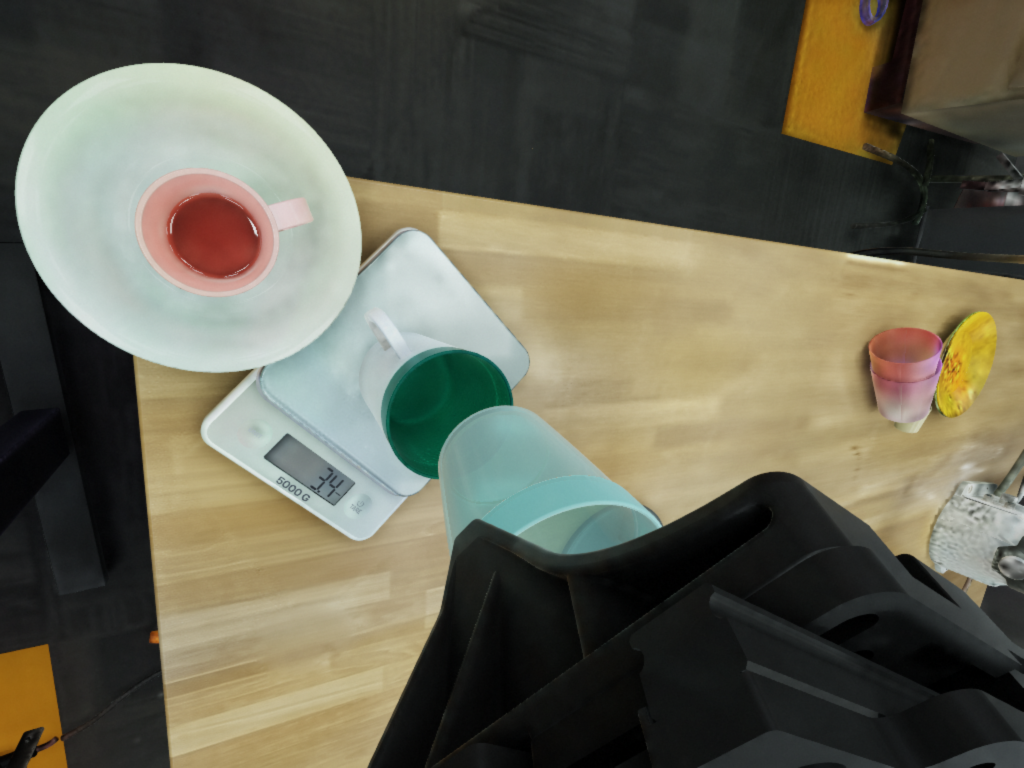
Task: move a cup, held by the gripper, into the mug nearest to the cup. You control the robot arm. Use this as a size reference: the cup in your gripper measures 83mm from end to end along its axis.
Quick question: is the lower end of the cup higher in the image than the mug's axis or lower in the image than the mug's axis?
Lower
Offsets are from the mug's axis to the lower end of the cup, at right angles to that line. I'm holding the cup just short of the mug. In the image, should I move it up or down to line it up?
up
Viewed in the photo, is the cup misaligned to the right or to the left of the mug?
Right
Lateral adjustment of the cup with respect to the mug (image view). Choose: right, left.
Left
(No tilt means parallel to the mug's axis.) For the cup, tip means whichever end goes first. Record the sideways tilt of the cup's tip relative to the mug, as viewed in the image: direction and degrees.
Right, 8°
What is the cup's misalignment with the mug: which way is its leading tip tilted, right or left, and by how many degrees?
Right, 8 degrees
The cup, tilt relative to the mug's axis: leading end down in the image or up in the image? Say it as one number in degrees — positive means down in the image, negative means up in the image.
-11
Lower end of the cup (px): [496, 456]
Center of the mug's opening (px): [454, 416]
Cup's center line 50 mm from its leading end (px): [534, 527]
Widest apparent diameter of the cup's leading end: 118 px
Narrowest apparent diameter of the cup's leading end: 93 px
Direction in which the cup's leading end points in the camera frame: [-0.32, -0.43, 0.85]
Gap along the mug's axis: 52 mm
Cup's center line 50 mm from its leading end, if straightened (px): [552, 503]
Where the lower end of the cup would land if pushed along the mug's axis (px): [455, 422]
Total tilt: 13°
